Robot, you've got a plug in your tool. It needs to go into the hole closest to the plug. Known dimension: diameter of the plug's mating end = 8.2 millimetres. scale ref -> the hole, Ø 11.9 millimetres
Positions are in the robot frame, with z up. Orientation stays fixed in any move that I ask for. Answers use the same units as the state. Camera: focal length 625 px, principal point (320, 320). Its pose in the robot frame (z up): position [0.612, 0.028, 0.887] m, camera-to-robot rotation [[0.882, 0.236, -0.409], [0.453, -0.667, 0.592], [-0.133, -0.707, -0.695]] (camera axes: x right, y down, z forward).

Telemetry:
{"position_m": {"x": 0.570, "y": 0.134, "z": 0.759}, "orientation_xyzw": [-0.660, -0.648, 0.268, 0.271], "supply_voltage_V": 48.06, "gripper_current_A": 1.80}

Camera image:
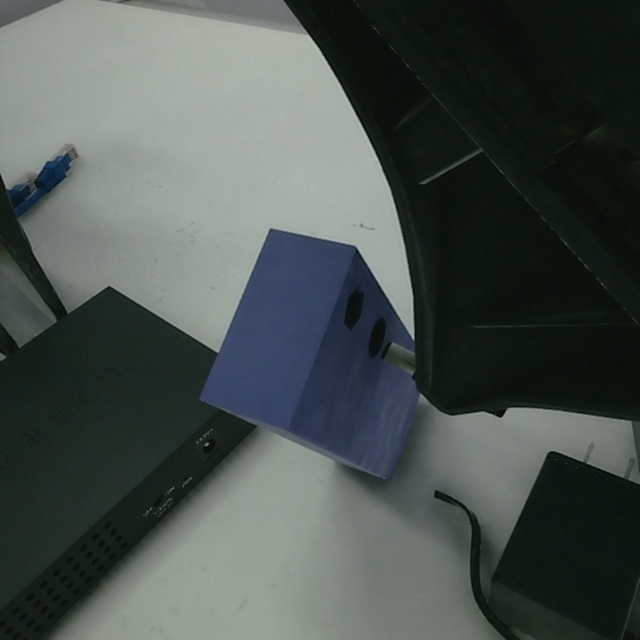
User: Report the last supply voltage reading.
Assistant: 48.06 V

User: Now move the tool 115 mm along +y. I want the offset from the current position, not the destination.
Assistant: {"x": 0.000, "y": 0.115, "z": 0.000}
